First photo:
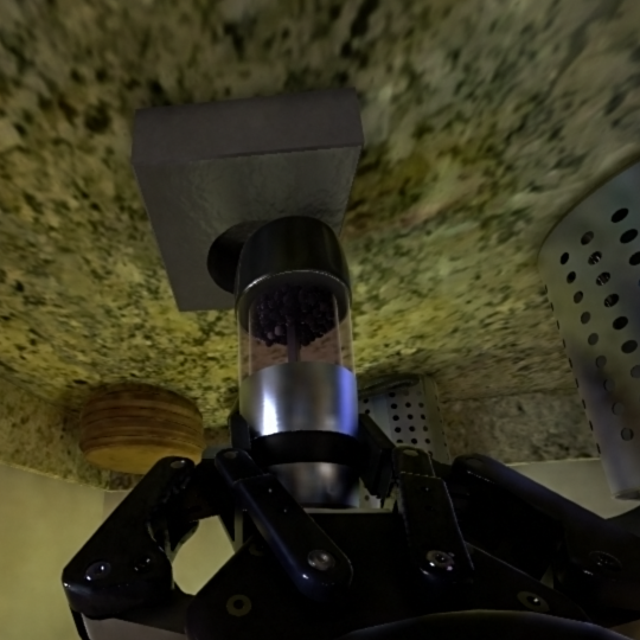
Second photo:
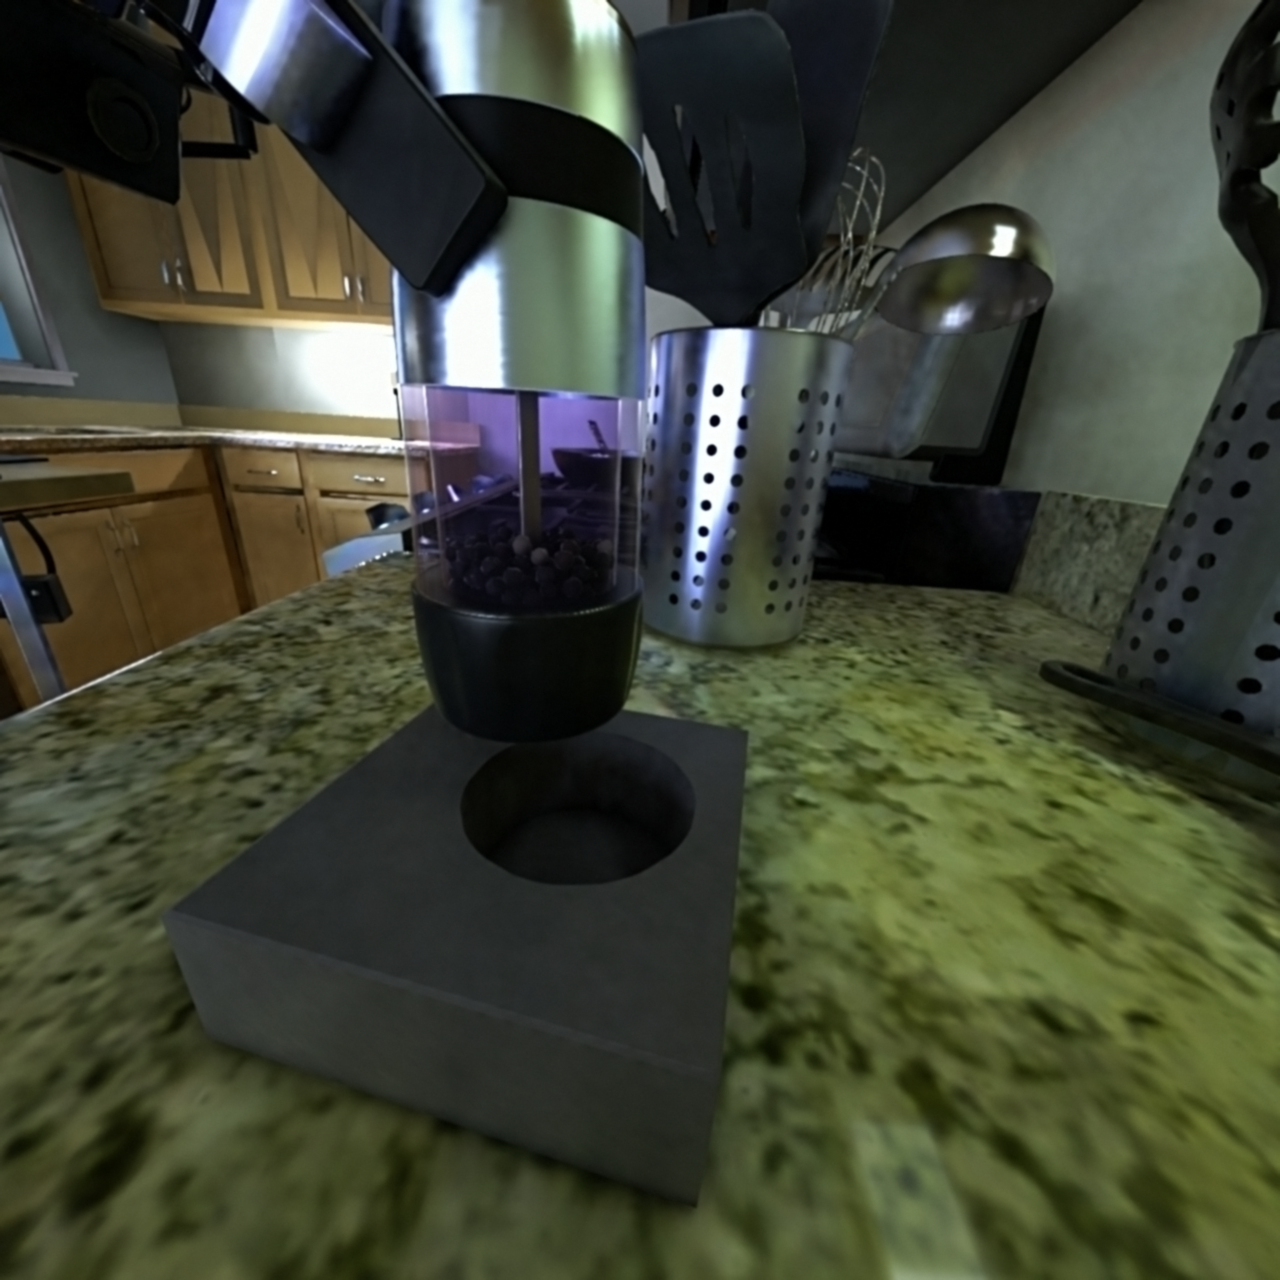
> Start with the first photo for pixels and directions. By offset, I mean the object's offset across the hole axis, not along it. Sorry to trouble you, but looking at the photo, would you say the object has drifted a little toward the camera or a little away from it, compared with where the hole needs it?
toward

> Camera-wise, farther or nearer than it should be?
Nearer

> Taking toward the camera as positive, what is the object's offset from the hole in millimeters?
19 mm

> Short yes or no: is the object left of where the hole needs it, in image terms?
No
